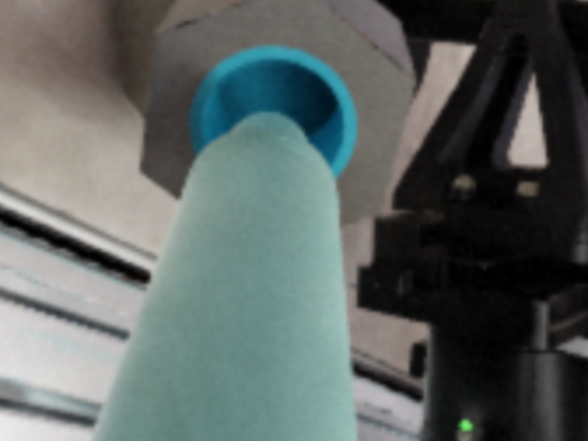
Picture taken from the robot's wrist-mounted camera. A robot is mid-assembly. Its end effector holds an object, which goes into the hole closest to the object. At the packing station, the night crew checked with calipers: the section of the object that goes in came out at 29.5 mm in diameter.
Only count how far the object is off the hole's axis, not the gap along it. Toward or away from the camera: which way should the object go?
Toward the camera

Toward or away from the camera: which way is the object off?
Away from the camera

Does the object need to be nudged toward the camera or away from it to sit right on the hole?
Toward it
